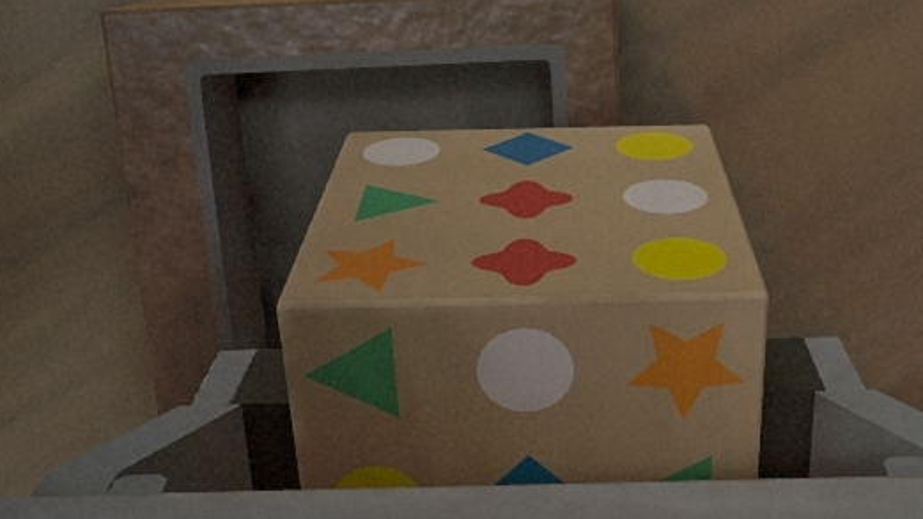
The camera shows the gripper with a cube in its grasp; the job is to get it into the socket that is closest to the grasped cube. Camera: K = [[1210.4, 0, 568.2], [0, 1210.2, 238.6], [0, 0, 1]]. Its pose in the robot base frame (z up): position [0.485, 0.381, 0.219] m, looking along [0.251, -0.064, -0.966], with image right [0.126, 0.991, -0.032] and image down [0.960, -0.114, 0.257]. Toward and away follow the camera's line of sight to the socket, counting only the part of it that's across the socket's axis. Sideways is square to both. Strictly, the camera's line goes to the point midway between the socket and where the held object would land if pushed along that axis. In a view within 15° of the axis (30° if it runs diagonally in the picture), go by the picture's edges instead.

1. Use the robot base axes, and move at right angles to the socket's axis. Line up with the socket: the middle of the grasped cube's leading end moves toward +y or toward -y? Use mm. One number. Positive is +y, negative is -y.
-23
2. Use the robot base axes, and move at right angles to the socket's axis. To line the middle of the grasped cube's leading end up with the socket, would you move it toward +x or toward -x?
-x
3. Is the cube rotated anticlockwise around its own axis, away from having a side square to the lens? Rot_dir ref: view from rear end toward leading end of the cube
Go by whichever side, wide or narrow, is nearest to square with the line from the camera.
yes
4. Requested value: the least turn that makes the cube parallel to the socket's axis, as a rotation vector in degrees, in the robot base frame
[2, -11, 0]
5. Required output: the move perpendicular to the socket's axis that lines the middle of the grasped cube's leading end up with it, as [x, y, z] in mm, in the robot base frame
[-8.7, -23.4, 0.0]
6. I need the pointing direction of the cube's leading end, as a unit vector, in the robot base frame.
[-0.19, -0.03, -0.98]
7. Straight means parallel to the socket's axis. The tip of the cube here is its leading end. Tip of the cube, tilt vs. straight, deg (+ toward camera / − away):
9°
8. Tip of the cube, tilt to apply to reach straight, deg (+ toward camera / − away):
-9°
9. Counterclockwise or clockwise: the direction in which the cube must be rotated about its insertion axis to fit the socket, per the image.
counterclockwise
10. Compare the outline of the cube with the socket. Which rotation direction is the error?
Clockwise
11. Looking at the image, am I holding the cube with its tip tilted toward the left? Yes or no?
Yes
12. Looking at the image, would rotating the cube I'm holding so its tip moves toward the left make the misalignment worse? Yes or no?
Yes
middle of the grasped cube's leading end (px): (533, 287)
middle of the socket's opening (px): (388, 238)
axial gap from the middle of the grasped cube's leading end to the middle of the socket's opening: 8 mm
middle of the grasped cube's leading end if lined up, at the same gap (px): (379, 250)
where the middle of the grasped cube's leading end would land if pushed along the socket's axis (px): (536, 272)
